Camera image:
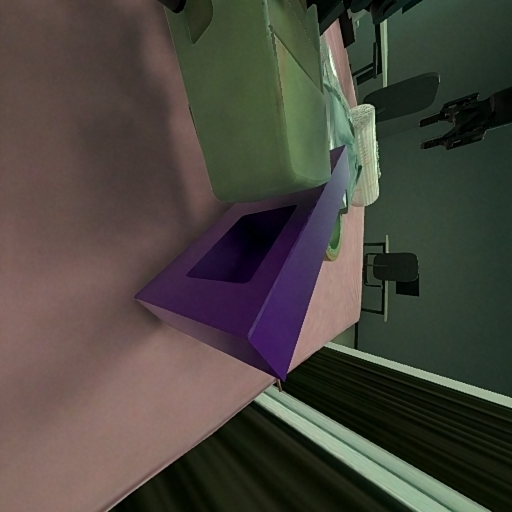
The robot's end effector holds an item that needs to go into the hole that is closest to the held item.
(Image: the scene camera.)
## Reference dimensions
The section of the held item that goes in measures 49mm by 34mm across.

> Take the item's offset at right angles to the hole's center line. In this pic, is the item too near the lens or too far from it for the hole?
Too far
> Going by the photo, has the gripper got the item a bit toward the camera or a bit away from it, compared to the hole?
A bit away from the camera, 6.3 mm.
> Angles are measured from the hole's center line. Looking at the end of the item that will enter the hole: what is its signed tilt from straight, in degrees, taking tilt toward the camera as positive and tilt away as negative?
17.9°
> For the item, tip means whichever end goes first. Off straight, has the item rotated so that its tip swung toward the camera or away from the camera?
Toward the camera
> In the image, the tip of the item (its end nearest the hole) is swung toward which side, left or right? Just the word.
left
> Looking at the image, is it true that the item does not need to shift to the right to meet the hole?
Yes
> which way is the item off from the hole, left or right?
right
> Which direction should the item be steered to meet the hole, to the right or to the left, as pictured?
It should be steered to the left.
